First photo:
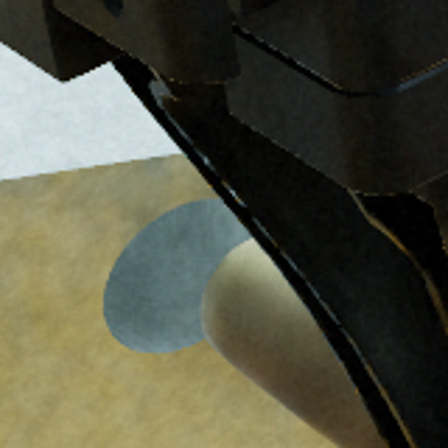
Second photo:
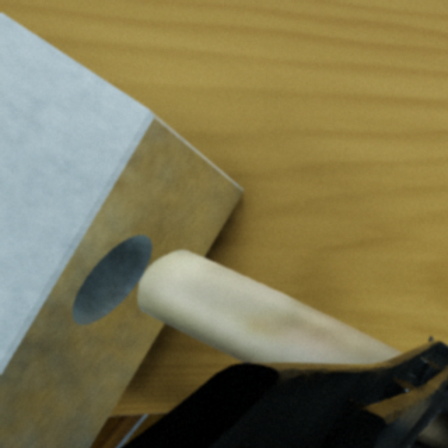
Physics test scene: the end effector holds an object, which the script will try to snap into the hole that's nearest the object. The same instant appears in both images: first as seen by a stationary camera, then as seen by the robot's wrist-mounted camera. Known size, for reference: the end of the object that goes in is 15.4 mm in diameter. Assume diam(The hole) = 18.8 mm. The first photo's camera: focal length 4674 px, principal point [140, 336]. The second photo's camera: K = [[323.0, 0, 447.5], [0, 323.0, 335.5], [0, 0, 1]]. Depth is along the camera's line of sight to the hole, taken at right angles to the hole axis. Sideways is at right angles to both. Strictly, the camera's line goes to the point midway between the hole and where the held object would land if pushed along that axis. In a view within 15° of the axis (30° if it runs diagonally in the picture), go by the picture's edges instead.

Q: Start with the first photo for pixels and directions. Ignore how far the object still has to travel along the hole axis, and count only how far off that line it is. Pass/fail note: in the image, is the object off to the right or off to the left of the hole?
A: Off to the right
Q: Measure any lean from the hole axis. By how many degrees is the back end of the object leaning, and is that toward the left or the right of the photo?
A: 10°, toward the right.
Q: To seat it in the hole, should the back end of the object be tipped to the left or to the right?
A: left
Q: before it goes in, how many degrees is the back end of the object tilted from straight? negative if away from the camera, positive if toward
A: +7°
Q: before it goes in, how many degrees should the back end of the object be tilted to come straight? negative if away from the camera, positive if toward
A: -7°
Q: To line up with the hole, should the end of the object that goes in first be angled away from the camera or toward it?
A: toward
